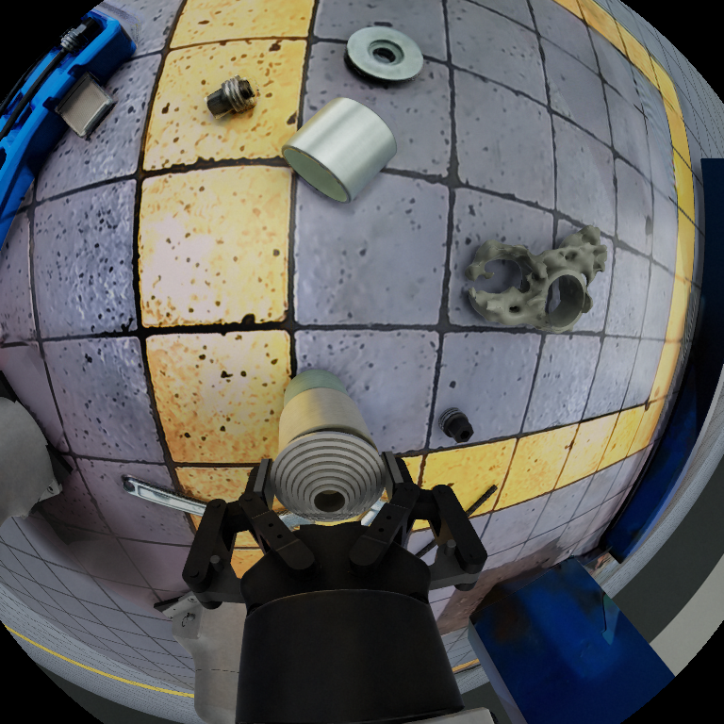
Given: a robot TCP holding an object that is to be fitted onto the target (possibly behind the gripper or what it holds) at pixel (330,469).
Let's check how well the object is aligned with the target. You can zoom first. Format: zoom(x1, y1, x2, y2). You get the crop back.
zoom(240, 350, 440, 550)
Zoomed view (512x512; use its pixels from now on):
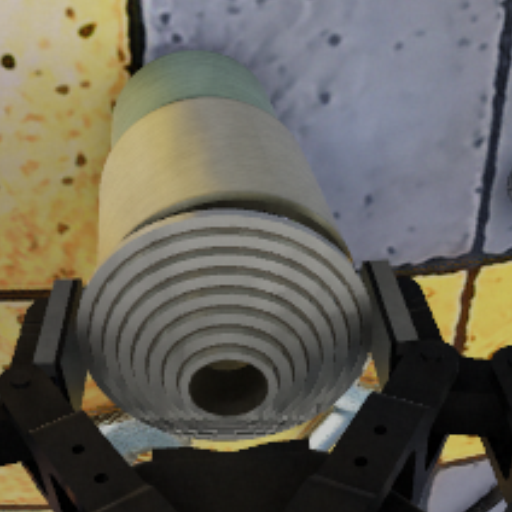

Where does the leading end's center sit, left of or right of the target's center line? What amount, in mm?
3 mm left

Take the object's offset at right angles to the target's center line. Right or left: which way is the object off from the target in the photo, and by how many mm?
Left, 3 mm

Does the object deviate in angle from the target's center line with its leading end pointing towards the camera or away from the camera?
away

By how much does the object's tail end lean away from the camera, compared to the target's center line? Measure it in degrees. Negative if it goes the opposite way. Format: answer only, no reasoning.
-2

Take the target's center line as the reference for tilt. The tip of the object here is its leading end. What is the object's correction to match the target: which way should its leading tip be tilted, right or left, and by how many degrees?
Left, 5 degrees

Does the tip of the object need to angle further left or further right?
Further left

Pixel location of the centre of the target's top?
[230, 307]

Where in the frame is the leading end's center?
[225, 333]

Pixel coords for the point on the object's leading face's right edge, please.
[371, 310]

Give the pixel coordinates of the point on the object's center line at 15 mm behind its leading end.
[227, 372]

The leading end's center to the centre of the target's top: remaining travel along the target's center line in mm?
7 mm

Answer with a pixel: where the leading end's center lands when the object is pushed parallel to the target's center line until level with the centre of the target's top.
[221, 315]

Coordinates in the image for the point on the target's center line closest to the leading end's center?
[233, 325]
